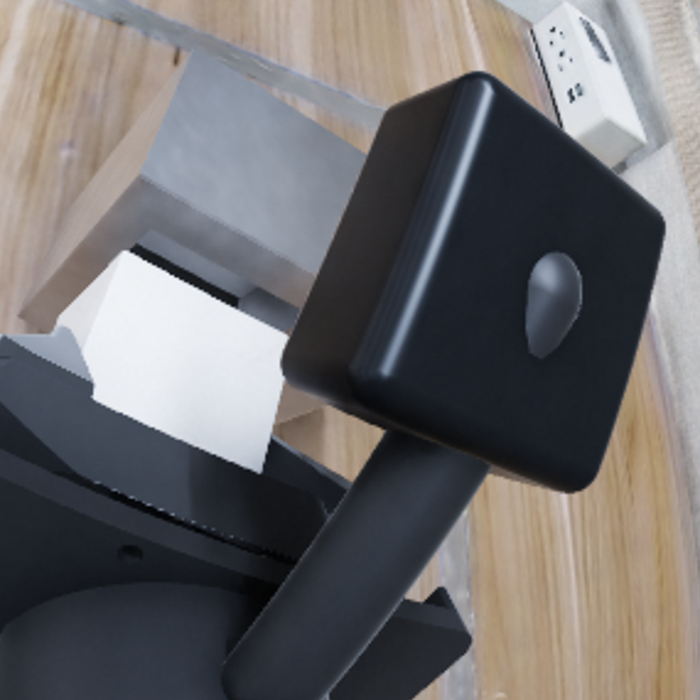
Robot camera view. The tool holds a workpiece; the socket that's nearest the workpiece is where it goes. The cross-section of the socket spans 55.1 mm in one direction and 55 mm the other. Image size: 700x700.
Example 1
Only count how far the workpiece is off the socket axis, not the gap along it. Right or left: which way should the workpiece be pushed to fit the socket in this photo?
It should be pushed to the right.

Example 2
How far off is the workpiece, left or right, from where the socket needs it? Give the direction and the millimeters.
4.3 mm left

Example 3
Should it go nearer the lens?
No

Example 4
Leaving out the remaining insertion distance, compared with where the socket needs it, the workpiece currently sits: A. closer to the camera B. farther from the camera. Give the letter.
A

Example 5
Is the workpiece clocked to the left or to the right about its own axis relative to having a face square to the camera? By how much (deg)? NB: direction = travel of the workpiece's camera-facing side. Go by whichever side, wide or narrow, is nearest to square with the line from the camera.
right, 18°
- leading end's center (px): [168, 326]
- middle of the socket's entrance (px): [190, 306]
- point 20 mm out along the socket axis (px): [172, 362]
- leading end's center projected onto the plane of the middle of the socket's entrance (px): [181, 289]
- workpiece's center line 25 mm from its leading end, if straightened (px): [143, 402]
